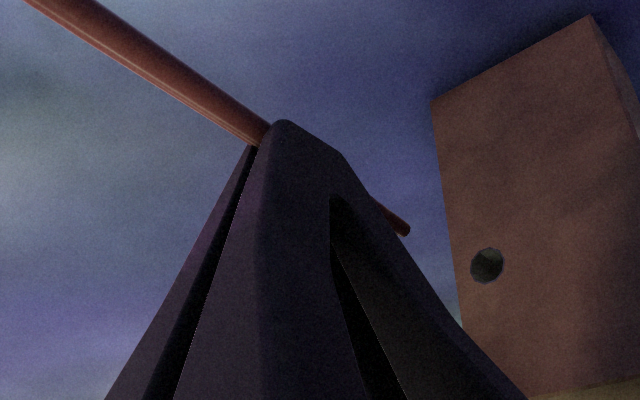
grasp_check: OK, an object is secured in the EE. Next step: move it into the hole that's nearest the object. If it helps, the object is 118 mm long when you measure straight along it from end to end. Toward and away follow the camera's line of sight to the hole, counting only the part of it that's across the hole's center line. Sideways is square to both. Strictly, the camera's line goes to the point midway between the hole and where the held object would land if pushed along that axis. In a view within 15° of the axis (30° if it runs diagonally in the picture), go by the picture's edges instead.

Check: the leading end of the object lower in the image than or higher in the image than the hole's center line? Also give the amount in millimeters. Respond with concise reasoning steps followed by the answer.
Leading end at (404, 230), hole at (487, 265)
Gap along the axis ≈ 26.3 mm
Pushed straight in, it lands at (476, 279)
Its miss has a component of 17.5 px toward the bottom of the picture
Scale that way ≈ 4.76 px/mm
Offset = 17.5 / 4.76 = 3.7 mm
Answer: 3.7 mm lower
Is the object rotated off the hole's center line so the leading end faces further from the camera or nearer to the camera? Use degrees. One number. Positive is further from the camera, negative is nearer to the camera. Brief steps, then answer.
If it were straight, the object would be seen about 43° from end-on
It's seen about 47° from end-on
Its back end leans 47 - 43 = 4° further from the camera, so its leading end points nearer to the camera
Answer: -4
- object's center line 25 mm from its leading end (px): (308, 166)
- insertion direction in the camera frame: [0.66, 0.42, 0.62]
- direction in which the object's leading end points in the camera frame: [0.69, 0.44, 0.57]
